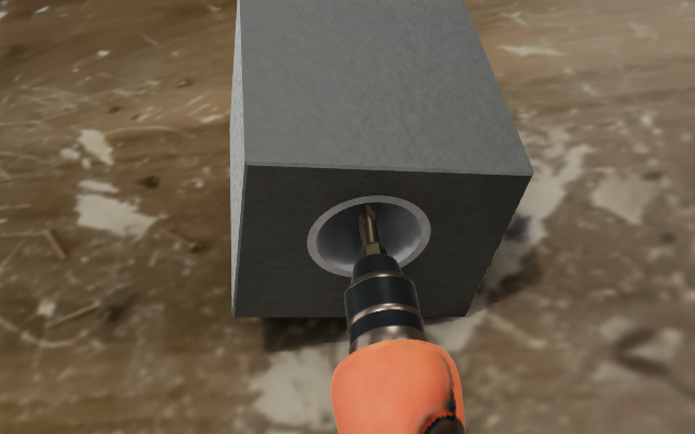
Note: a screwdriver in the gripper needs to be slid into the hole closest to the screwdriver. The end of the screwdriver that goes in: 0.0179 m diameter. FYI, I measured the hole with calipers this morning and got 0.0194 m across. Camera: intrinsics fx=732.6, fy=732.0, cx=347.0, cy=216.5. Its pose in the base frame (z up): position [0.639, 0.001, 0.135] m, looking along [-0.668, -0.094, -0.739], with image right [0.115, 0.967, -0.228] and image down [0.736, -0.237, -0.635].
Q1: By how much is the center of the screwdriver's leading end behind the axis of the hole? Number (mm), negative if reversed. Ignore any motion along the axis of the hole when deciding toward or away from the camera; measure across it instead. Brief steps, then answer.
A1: Leading end at [365, 204], hole at [369, 239]
Gap along the axis ≈ 2.1 mm
Pushed straight in, it lands at [363, 196]
Its miss has a component of 43.3 px toward the viewer
Scale that way ≈ 3.76 px/mm
Offset = 43.3 / 3.76 = 11.5 mm
So: -11.5
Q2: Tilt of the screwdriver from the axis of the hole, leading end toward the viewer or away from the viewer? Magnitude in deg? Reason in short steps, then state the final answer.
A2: Leading end at [365, 204]
30 mm back along its center line: [391, 361]
If it were straight, that would be at [392, 358]
The difference has a component of 2.6 px away from the viewer
At about 3.65 px/mm, that's 2.6 / 3.65 = 0.7 mm
Its tail end leans asin(0.7 / 30) = 1° that way, so its leading end points toward the viewer
So: Toward, 1 degree
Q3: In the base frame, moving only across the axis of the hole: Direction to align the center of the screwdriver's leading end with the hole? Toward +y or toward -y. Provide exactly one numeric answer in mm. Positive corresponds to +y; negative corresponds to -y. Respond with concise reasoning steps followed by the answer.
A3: Move to the right ≈ -0.3 mm, along [0.00, 1.00, -0.09]
Move away from the viewer ≈ 11.5 mm, along [0.00, -0.09, -1.00]
y: -0.3 × 1.0 + 11.5 × -0.09 = -1.3 mm
So: -1.3
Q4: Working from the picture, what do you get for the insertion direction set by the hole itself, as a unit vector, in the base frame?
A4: [-1.00, 0.00, 0.00]
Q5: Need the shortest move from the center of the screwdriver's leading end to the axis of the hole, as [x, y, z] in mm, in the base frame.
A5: [0.0, -1.4, -11.4]
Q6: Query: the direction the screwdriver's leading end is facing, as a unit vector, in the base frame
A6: [-1.00, 0.01, 0.02]
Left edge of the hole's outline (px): [316, 248]
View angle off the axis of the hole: 50 degrees
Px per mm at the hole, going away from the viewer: 3.5
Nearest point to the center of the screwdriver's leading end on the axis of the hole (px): [370, 247]
